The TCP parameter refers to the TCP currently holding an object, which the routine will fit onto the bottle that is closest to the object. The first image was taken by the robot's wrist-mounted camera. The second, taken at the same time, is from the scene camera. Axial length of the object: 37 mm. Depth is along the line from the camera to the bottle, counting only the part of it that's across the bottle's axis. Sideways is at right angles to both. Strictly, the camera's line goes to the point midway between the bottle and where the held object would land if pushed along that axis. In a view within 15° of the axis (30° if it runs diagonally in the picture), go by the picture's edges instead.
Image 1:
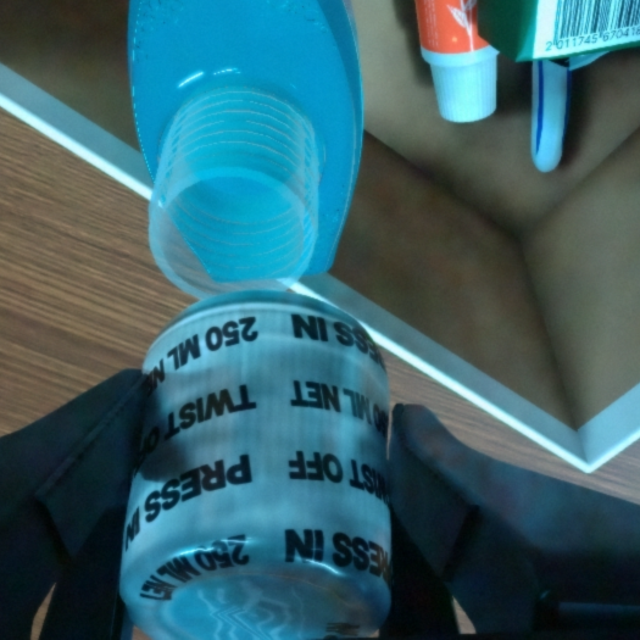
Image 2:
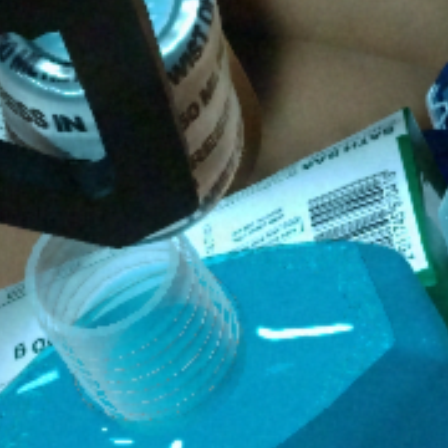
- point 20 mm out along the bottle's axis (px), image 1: (221, 326)
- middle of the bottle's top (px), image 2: (101, 265)

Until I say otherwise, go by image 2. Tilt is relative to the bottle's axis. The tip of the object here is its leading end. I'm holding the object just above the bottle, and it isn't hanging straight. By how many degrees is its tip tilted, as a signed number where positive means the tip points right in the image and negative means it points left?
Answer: -13°

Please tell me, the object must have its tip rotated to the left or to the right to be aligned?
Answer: To the right.
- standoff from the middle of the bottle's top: 13.6 mm
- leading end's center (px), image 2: (130, 161)
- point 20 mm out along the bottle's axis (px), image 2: (50, 192)
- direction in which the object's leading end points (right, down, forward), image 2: [0.12, 0.58, 0.81]
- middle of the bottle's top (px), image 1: (231, 239)

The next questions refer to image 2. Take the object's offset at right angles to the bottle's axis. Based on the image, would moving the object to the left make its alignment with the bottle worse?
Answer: No

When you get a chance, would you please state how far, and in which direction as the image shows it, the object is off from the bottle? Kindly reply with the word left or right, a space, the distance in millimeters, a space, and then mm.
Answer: right 11.6 mm
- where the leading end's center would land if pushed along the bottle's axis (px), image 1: (268, 299)
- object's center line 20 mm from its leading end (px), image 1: (260, 489)
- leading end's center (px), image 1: (265, 359)
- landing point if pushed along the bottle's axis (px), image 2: (163, 211)

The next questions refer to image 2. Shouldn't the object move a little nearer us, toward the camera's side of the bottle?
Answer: Yes
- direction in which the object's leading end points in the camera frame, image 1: [0.03, -0.74, 0.67]
